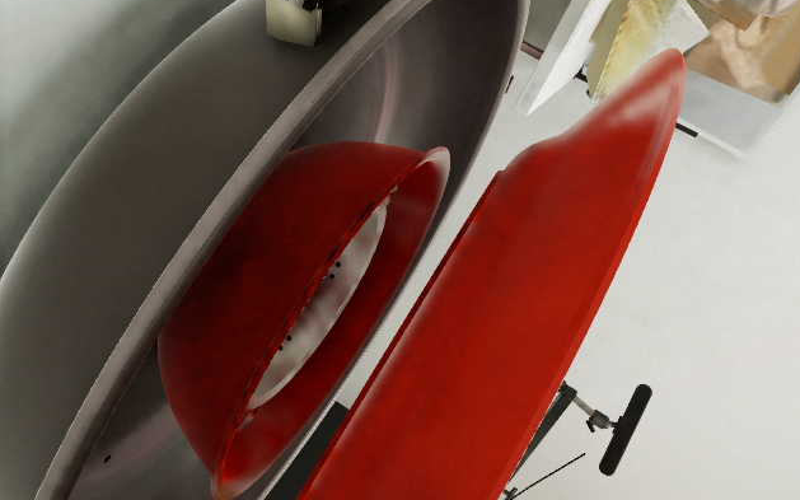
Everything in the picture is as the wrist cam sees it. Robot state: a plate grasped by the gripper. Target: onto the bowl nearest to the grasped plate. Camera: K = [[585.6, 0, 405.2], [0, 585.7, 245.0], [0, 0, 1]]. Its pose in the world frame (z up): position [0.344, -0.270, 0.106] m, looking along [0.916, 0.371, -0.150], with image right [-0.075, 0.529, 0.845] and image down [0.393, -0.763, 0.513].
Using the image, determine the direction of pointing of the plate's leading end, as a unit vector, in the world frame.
[-0.07, -0.03, -1.00]
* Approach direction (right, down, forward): [-0.85, -0.51, 0.15]
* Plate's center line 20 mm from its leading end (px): (435, 383)
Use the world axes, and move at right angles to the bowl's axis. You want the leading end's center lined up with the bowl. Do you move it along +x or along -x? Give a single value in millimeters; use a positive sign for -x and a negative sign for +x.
-28.0
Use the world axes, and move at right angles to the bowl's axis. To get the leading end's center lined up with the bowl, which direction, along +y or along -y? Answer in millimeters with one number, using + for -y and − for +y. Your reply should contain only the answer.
-8.2
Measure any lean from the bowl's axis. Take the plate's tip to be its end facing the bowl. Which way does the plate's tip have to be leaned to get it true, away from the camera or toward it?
Away
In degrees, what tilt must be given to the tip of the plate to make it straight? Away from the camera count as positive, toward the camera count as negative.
+4°
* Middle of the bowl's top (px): (349, 322)
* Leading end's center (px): (387, 352)
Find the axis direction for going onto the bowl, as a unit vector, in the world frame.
[0.00, 0.00, -1.00]
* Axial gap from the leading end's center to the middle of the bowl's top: 22.6 mm
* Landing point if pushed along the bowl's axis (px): (335, 319)
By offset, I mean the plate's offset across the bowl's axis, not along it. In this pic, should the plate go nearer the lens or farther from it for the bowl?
Farther
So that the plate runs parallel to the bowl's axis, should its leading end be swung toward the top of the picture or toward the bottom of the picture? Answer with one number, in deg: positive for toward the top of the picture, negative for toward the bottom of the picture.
1
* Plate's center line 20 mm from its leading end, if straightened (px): (435, 383)
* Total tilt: 4°
